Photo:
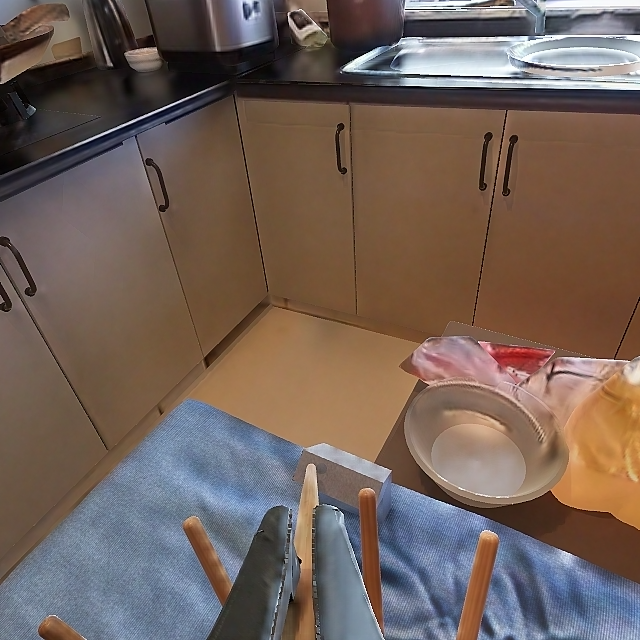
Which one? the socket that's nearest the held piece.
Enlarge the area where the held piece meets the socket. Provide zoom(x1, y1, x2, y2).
zoom(260, 430, 360, 530)
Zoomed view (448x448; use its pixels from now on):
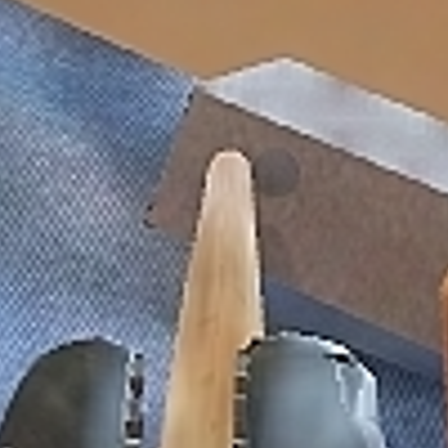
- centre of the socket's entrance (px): (275, 173)
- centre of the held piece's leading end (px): (229, 171)
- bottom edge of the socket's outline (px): (275, 198)
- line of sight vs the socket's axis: 14 degrees
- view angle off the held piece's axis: 7 degrees
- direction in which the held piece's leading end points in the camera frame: [-0.01, 0.18, 0.98]

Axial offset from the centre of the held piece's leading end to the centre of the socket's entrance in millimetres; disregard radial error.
Can't tell exactly when looking along the axis: about 0 to 29 mm. A side view would settle it.
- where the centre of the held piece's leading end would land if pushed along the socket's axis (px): (245, 164)

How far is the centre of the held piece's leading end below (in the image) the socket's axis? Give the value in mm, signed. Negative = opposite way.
-1.1

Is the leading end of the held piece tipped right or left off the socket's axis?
left

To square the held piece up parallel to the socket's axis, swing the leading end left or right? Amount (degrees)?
14 degrees right
